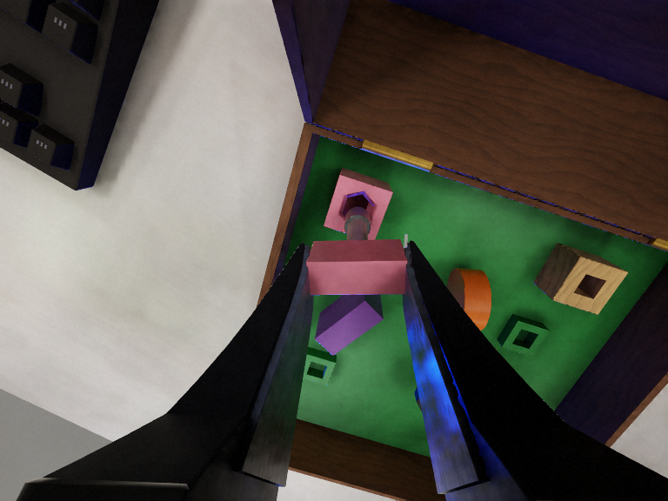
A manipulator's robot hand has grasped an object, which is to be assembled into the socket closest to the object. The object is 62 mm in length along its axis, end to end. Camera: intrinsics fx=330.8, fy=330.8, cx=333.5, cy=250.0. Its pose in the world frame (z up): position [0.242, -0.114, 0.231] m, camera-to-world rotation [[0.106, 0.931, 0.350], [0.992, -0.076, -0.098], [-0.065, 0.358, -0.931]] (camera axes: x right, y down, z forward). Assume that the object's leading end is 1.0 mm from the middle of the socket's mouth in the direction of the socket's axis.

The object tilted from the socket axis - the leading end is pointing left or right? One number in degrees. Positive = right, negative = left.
0

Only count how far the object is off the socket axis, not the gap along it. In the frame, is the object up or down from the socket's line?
It's down from the line in the frame.

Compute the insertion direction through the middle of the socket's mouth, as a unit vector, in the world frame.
[0.00, 0.00, -1.00]

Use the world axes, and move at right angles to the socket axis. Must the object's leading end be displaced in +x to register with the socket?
no

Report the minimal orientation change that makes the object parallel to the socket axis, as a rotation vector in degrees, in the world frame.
[0, -1, 0]

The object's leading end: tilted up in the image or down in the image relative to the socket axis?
up

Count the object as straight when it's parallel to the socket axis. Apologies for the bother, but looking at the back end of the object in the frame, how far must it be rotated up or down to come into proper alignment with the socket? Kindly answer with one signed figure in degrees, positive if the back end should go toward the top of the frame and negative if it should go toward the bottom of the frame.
+2°

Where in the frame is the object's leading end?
(357, 218)

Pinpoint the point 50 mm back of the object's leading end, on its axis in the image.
(356, 262)

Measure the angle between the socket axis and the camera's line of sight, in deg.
14 deg

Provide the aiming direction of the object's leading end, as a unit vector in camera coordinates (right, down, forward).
[0.07, -0.38, 0.92]

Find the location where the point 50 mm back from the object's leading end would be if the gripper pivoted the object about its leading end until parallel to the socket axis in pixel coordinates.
(357, 258)

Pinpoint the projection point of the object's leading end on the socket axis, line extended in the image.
(357, 210)

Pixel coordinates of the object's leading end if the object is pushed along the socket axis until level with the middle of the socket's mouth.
(357, 217)
